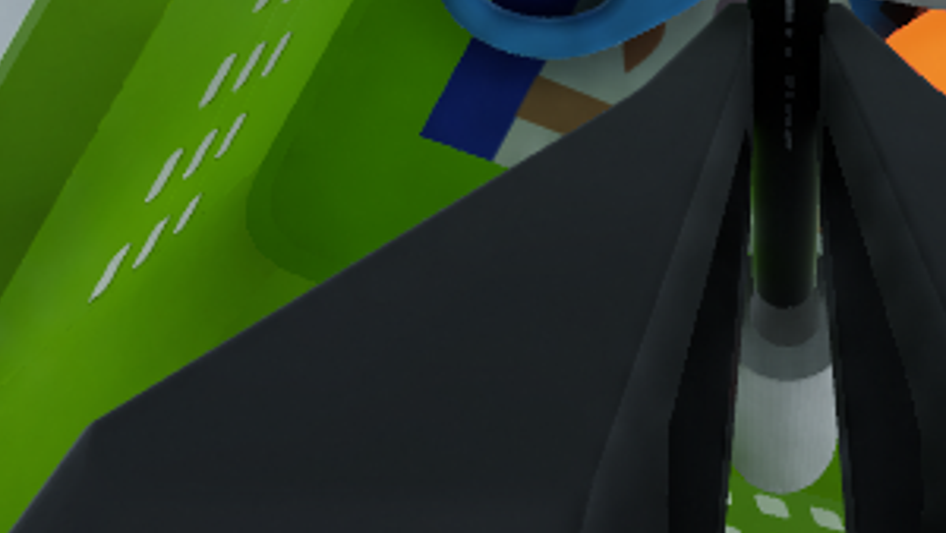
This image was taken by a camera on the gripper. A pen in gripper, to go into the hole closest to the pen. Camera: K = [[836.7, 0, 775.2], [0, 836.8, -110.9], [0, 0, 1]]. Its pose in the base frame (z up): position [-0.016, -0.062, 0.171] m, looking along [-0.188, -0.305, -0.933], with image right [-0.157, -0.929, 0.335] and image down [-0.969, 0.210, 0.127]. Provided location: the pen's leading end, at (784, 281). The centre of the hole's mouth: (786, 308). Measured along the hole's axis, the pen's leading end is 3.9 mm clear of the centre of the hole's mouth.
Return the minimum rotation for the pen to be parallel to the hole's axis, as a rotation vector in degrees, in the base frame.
[0, -4, 1]
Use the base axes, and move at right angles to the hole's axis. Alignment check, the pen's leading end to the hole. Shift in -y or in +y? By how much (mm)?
+y, 0.4 mm
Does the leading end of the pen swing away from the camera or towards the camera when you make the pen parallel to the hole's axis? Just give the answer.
Away
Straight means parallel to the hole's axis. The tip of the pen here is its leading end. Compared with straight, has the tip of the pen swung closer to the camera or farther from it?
closer
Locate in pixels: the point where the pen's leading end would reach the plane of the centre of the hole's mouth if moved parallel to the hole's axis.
(783, 295)
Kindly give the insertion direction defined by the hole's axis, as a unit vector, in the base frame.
[-0.88, 0.00, -0.47]
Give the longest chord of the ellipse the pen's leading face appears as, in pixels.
63 px
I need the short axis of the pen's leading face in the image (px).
58 px
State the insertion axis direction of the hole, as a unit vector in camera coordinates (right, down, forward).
[-0.02, 0.80, 0.60]
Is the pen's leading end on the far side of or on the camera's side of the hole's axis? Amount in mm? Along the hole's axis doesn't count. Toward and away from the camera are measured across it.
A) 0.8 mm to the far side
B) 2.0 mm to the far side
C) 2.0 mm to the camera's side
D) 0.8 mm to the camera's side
B
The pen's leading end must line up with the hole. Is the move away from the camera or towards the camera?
Towards
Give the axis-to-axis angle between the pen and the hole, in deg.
4°
